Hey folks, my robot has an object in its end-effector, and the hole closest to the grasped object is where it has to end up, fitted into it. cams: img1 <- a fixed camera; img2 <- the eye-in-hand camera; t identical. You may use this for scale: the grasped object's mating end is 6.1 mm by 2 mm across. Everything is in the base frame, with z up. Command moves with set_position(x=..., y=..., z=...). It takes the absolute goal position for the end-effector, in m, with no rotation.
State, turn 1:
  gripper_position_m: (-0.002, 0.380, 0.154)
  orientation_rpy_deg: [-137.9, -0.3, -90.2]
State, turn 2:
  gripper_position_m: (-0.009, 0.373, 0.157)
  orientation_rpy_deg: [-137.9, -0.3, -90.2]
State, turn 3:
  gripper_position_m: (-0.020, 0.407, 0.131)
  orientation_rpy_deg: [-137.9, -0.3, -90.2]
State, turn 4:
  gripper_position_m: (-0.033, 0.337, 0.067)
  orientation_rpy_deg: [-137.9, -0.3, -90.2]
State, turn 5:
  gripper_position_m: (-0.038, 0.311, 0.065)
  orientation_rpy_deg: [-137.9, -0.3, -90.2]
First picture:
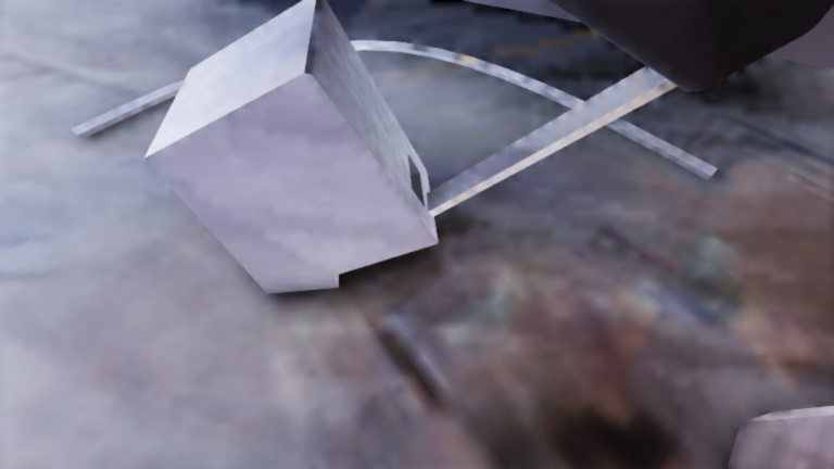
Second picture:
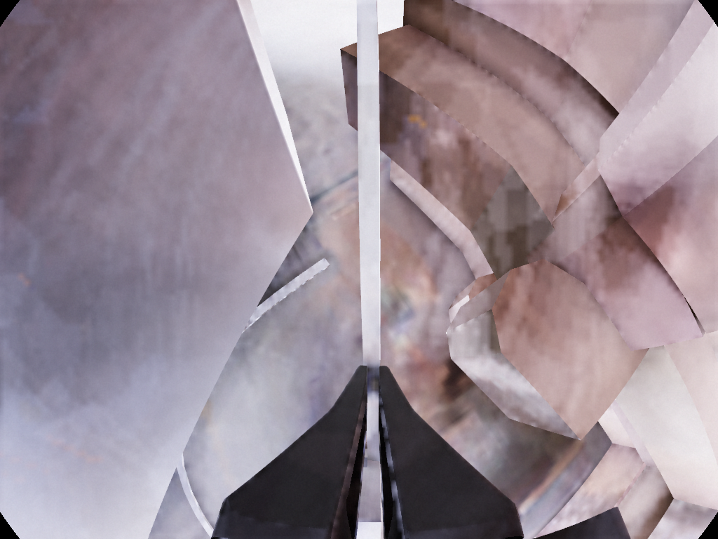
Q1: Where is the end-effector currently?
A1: (-0.038, 0.311, 0.065)
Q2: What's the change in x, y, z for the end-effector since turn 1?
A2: (-0.036, -0.069, -0.089)
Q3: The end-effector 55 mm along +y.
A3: set_position(x=-0.038, y=0.366, z=0.065)
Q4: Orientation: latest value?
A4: [-137.9, -0.3, -90.2]
